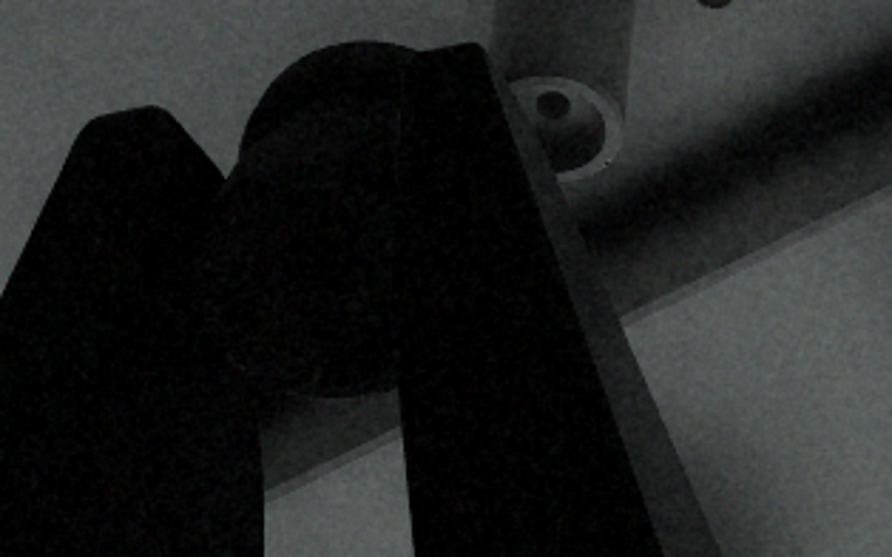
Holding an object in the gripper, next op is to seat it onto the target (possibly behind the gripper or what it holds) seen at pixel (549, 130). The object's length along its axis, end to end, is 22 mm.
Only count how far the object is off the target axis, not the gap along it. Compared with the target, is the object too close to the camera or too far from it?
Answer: Too far
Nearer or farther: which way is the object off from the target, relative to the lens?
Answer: Farther
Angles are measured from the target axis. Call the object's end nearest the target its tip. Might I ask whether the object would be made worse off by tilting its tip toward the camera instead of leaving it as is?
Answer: No
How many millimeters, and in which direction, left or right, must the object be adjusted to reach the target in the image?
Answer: 9 mm, right
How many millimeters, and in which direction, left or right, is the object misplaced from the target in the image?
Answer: 9 mm, left
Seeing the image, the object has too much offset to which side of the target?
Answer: The left
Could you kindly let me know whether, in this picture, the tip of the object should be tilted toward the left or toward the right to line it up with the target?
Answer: The tip should be tilted toward the left.
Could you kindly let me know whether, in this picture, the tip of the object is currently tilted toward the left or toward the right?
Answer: The tip is tilted toward the right.
